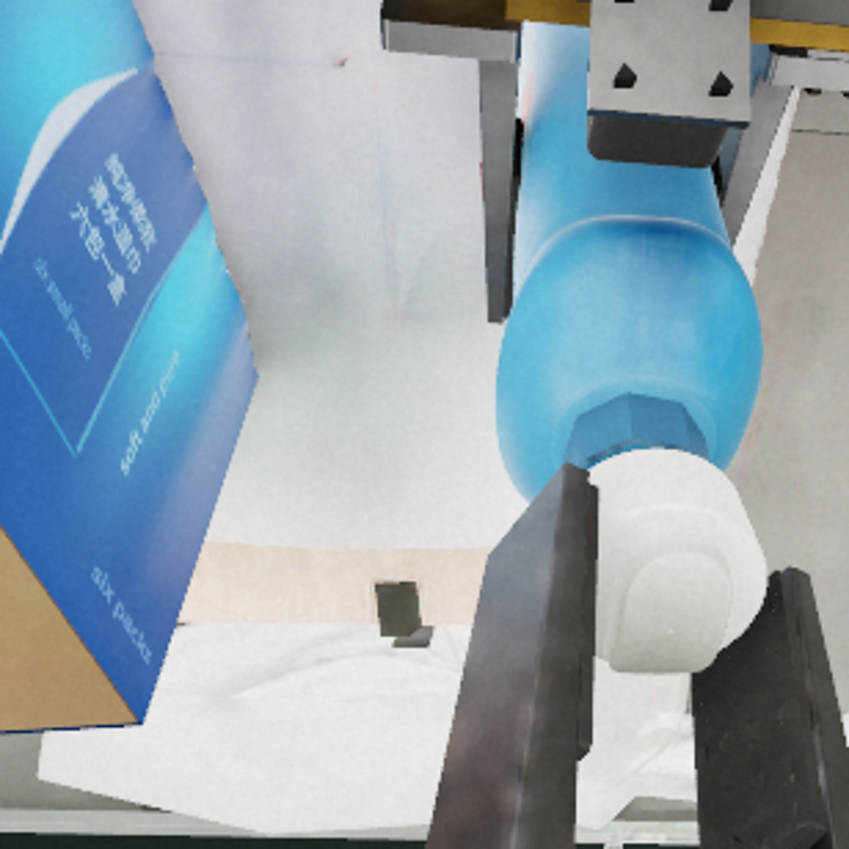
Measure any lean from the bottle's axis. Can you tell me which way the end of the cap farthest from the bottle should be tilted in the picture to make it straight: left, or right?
Left

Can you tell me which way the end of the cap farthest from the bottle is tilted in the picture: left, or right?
Right

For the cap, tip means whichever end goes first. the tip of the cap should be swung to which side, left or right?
right

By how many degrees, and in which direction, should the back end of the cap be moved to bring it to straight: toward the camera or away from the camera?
10°, away from the camera

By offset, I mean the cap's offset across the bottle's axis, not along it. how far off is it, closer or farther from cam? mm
closer, 5.7 mm

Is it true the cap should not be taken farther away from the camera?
No

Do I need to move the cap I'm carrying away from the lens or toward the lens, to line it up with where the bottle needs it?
I need to move it away from the lens.
